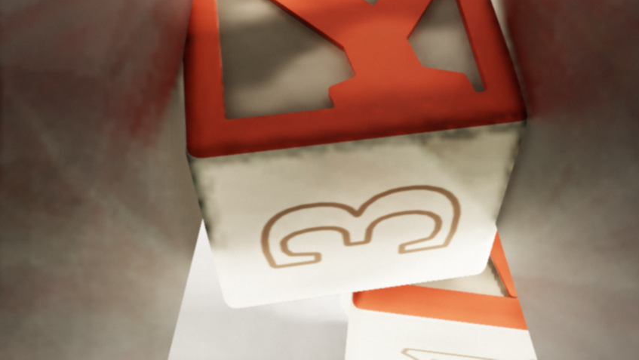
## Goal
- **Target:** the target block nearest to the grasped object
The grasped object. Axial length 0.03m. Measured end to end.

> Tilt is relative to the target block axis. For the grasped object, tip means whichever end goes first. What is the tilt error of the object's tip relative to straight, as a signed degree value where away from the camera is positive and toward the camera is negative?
-7°

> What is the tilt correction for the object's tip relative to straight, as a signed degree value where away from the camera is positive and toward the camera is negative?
+7°

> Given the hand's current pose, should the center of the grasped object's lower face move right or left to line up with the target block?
Right

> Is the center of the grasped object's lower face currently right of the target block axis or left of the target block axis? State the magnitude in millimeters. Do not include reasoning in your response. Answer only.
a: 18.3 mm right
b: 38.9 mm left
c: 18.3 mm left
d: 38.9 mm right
c

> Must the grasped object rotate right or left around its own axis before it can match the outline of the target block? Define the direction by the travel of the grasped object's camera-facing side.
Left

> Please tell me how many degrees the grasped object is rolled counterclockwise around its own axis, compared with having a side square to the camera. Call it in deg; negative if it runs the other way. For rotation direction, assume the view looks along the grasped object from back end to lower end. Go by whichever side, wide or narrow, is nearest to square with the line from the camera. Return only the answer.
8

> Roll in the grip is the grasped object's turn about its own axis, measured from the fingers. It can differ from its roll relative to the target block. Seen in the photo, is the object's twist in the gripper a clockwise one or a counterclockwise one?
It's a counterclockwise twist.

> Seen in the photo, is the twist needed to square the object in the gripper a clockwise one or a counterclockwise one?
It's a clockwise twist.

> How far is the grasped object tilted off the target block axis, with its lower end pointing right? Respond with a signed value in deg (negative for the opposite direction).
2
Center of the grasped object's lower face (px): (340, 185)
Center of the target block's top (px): (485, 208)
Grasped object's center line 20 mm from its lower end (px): (340, 80)
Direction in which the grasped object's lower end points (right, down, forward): [-0.04, 0.59, 0.81]
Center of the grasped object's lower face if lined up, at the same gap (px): (488, 201)
